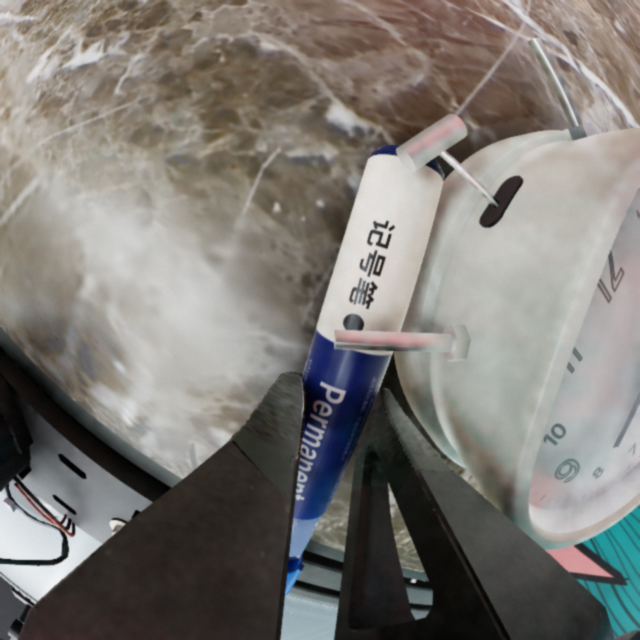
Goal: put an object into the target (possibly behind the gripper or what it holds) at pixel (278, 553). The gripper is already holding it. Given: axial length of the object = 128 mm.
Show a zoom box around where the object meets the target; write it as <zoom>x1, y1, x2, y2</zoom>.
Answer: <zoom>140, 400, 350, 610</zoom>
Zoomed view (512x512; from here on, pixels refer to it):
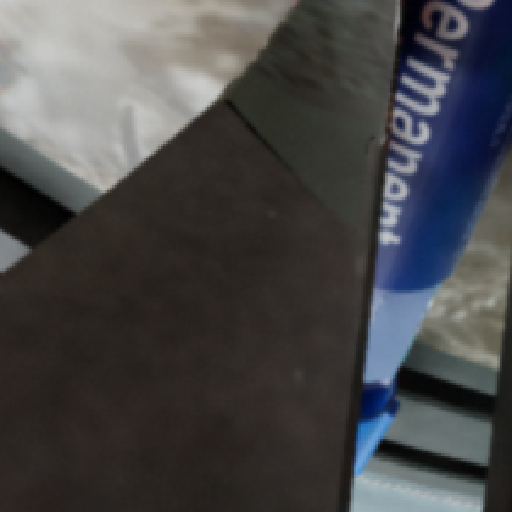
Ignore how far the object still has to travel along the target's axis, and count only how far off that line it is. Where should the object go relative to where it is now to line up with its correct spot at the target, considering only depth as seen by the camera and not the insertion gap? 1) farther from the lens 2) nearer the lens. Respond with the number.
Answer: 1
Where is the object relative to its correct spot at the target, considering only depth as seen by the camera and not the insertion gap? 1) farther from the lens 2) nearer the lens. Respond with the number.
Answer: 2
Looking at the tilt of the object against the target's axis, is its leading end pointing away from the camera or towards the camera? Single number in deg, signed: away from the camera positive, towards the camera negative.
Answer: 1
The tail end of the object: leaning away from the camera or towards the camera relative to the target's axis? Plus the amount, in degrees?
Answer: Towards, 1 degree
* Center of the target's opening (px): [336, 373]
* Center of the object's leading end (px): [346, 345]
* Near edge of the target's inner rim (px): [317, 416]
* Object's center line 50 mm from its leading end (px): [435, 111]
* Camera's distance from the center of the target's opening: 13.8 cm
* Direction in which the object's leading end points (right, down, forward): [-0.27, 0.93, 0.24]
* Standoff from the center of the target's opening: 12 mm
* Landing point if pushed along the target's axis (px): [330, 383]
